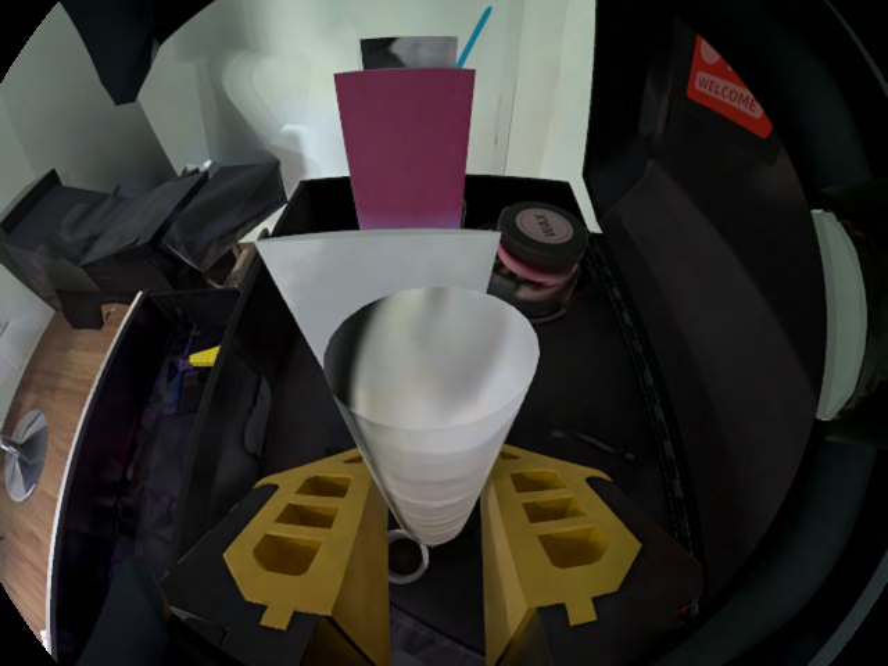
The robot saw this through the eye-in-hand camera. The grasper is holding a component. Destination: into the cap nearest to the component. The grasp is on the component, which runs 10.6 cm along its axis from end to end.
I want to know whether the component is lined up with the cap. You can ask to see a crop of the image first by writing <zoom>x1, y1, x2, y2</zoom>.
<zoom>360, 450, 520, 610</zoom>
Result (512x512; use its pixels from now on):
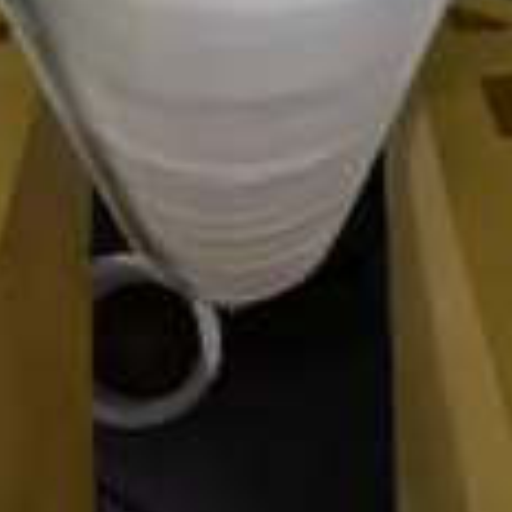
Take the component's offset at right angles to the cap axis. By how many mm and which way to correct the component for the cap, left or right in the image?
12.8 mm left
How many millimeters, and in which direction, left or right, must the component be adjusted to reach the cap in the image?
12.8 mm, left
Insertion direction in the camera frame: [-0.02, 0.60, 0.80]
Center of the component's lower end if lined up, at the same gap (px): [124, 340]
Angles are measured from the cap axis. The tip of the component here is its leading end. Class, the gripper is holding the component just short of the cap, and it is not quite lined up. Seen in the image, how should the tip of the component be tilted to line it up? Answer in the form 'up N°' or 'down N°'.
up 9°
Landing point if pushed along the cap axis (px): [229, 250]
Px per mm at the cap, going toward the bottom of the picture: 7.3
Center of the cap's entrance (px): [128, 340]
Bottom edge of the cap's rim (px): [126, 409]
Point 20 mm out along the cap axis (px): [110, 340]
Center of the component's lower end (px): [229, 247]
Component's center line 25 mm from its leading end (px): [229, 193]
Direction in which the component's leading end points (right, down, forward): [-0.03, 0.72, 0.70]
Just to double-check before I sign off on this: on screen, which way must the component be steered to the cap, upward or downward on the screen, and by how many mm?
Downward, 12.7 mm
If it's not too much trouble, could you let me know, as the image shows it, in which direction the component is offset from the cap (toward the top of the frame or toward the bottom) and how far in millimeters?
Toward the top of the frame, 12.7 mm
